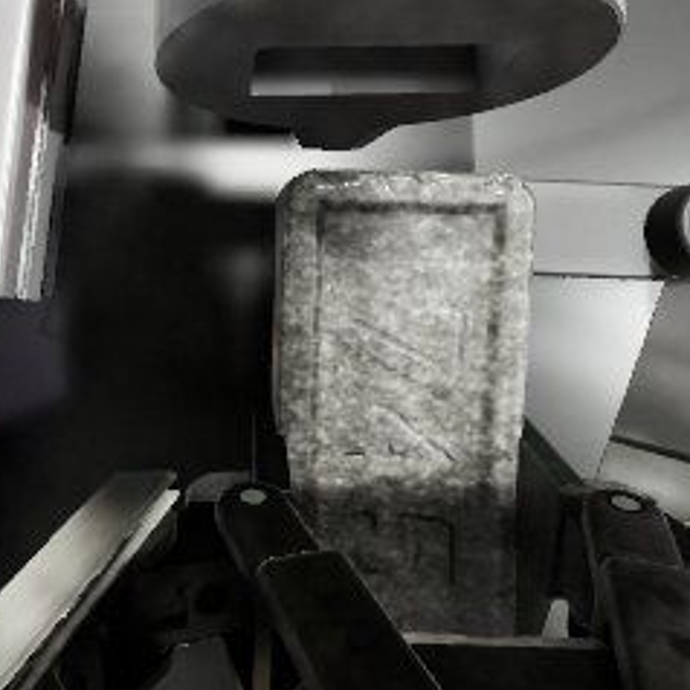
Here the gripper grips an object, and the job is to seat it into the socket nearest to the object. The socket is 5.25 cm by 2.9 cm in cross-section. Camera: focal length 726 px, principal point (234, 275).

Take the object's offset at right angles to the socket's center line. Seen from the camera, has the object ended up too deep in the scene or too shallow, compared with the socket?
Too deep
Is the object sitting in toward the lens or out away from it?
out
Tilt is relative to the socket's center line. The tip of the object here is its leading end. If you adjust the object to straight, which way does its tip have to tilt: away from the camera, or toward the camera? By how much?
Away from the camera, 7 degrees
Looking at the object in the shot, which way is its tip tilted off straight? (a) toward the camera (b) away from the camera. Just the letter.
a
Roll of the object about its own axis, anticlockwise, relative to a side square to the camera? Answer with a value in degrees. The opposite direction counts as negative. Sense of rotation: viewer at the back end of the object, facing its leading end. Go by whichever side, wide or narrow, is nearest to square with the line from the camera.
-11
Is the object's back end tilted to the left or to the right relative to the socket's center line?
Left
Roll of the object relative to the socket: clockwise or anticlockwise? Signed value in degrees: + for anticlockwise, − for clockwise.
1
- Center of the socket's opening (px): (375, 71)
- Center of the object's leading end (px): (396, 169)
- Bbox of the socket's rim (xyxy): [249, 43, 528, 95]
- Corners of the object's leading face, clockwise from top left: (297, 163), (522, 166), (479, 175), (290, 172)
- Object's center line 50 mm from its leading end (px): (389, 398)
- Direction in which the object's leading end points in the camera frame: [0.02, -1.00, -0.07]
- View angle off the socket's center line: 71 degrees
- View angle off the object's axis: 86 degrees
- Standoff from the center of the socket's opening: 20 mm
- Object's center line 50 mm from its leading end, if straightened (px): (403, 404)
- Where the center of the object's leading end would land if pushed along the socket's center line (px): (393, 79)
